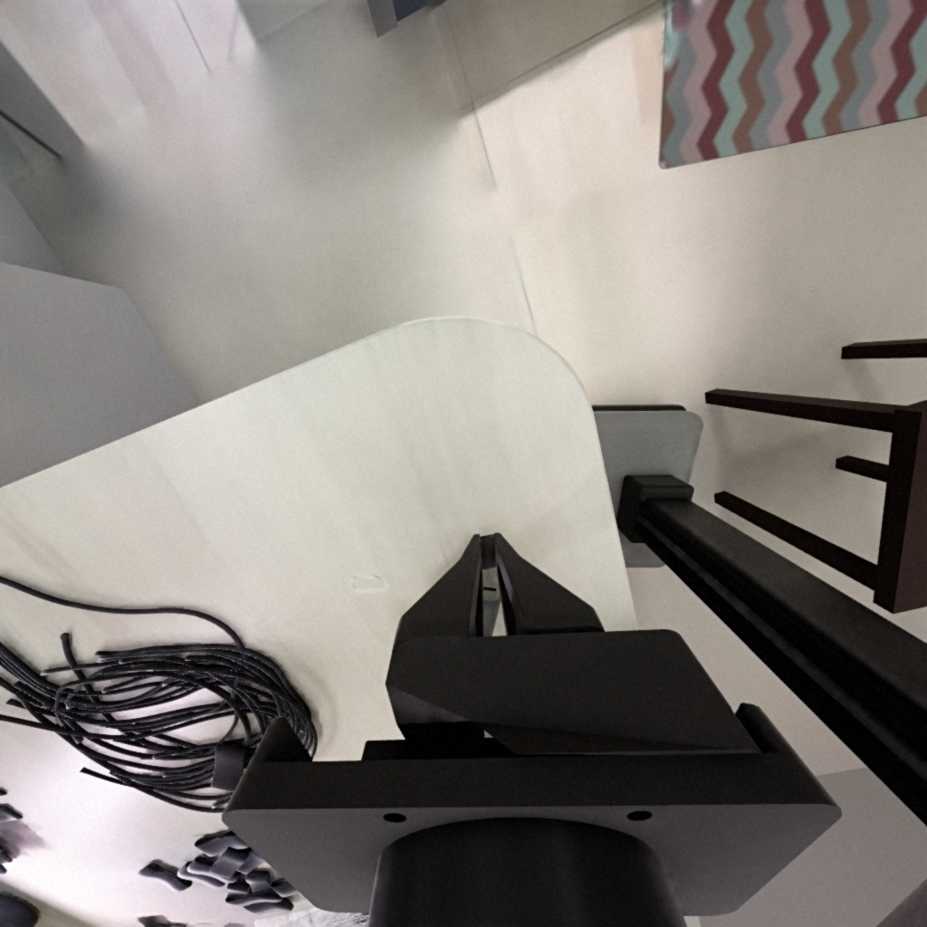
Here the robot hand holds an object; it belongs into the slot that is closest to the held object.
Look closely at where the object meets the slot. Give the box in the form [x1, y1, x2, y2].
[420, 500, 530, 610]
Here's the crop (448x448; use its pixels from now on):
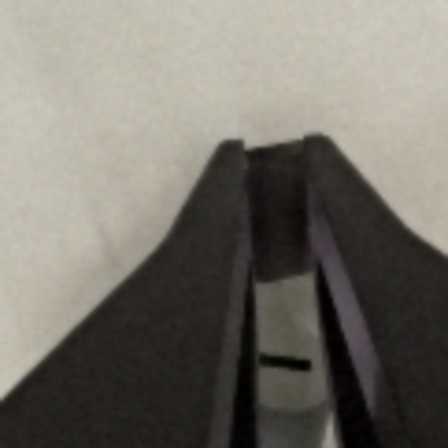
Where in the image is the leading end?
(284, 276)
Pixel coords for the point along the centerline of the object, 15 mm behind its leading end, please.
(275, 181)
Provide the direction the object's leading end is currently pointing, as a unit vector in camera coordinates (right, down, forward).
[0.11, 0.93, 0.35]
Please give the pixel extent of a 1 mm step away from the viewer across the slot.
5.1
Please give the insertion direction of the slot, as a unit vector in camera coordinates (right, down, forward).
[-0.15, 0.94, 0.32]
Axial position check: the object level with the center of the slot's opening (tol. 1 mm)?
No
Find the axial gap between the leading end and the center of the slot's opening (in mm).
16.0 mm
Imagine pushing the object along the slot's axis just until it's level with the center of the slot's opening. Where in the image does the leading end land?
(262, 372)
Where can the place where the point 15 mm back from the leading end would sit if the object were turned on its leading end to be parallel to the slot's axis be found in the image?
(305, 180)
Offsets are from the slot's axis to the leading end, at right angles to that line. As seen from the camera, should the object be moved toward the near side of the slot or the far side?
far
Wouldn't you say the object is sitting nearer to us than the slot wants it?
Yes
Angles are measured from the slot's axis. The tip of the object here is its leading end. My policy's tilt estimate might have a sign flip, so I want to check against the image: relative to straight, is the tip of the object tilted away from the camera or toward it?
The tip is tilted away from the camera.
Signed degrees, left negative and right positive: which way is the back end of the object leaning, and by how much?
-14.0°
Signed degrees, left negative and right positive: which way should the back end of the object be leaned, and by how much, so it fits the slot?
+14.0°
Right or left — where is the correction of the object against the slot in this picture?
Right
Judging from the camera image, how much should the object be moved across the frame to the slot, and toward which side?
1.6 mm toward the right
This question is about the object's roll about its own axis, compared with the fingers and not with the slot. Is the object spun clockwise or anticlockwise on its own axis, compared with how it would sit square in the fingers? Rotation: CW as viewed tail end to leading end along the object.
Anticlockwise
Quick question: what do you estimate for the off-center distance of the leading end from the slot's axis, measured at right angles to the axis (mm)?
3.2 mm
